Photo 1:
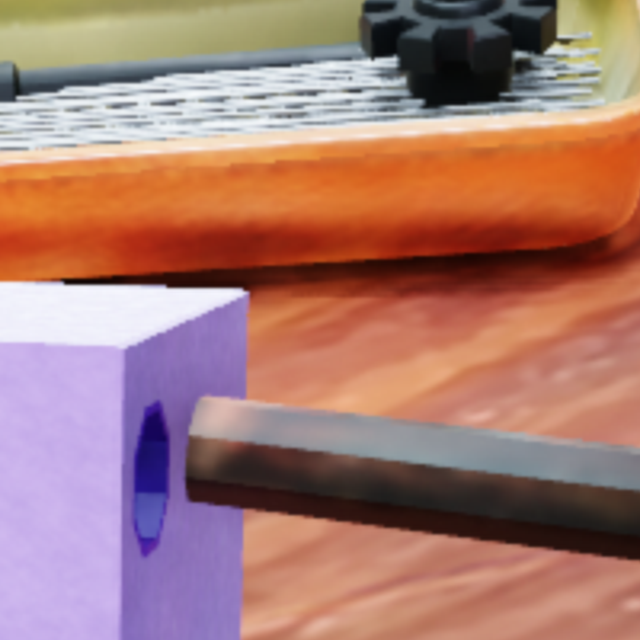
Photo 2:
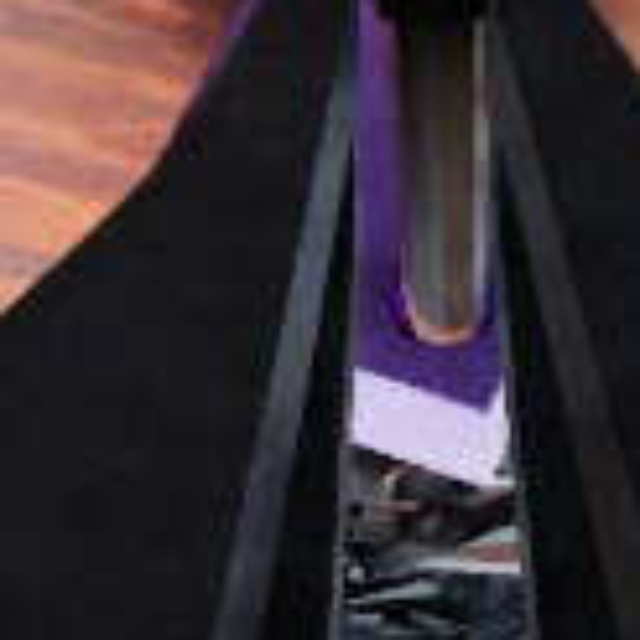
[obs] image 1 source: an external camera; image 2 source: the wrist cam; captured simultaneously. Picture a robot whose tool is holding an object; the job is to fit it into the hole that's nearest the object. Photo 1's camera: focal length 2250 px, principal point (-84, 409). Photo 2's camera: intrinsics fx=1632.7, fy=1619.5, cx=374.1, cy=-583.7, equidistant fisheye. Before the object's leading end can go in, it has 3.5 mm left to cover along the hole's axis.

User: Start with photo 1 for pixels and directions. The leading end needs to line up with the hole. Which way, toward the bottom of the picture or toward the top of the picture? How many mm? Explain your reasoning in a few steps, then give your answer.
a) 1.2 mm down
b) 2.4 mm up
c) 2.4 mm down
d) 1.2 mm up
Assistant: Leading end at (196, 448), hole at (151, 478)
Gap along the axis ≈ 3.5 mm
Pushed straight in, it lands at (148, 445)
Its miss has a component of 32.8 px toward the top of the picture
Scale that way ≈ 13.92 px/mm
Offset = 32.8 / 13.92 = 2.4 mm
So: c

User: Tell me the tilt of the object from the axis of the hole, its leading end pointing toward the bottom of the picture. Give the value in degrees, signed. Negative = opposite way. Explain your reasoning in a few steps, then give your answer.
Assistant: Leading end at (196, 448)
20 mm back along its center line: (484, 483)
If it were straight, that would be at (485, 463)
The difference has a component of 19.9 px toward the bottom of the picture
At about 14.67 px/mm, that's 19.9 / 14.67 = 1.4 mm
Its tail end leans asin(1.4 / 20) = 4° that way, so its leading end points toward the top of the picture
So: -4

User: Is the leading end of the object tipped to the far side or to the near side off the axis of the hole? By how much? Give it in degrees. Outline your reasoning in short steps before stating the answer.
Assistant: If it were straight, the object would be seen about 78° from end-on
It's seen about 80° from end-on
Its tail end leans 80 - 78 = 2° to the far side, so its leading end points to the near side
So: Near side, 2 degrees

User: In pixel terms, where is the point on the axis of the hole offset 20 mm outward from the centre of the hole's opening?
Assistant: (433, 495)

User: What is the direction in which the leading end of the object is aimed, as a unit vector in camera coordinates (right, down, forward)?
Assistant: [-0.95, -0.12, 0.30]

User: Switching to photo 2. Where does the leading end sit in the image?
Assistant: (445, 313)

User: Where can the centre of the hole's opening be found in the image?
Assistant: (443, 298)

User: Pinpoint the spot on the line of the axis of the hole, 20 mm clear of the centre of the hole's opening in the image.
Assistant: (439, 231)

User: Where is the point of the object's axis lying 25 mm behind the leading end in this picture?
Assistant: (441, 207)

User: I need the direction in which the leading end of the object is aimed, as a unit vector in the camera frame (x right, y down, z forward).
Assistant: [0.05, 0.81, 0.58]

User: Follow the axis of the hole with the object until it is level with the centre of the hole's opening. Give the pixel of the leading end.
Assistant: (446, 323)
